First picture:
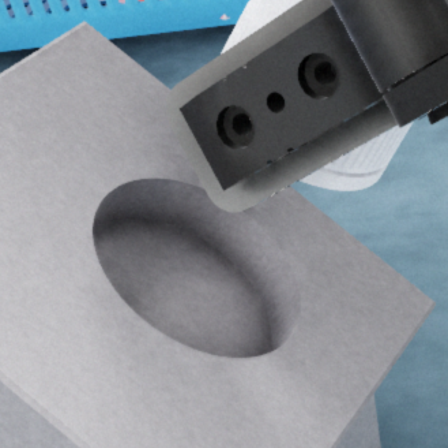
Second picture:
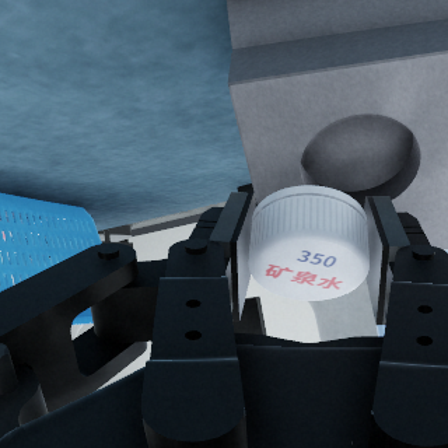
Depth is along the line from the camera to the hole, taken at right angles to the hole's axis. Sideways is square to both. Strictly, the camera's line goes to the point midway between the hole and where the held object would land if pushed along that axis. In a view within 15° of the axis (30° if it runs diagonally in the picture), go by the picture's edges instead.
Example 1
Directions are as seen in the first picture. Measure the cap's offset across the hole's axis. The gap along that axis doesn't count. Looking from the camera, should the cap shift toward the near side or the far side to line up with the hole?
Near side
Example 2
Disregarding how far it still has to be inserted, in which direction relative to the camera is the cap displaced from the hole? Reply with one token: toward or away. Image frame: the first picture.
away
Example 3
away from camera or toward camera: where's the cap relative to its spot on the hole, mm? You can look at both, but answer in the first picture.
away from camera, 18.5 mm
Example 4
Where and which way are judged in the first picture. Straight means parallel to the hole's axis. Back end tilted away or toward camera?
away
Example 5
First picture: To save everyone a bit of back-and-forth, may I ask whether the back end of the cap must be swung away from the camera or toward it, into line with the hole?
Toward
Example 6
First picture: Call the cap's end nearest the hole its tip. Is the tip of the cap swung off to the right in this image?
Yes.
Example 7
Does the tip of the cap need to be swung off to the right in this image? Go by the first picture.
No.
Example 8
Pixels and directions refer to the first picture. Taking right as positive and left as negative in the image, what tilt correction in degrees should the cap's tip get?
-5°
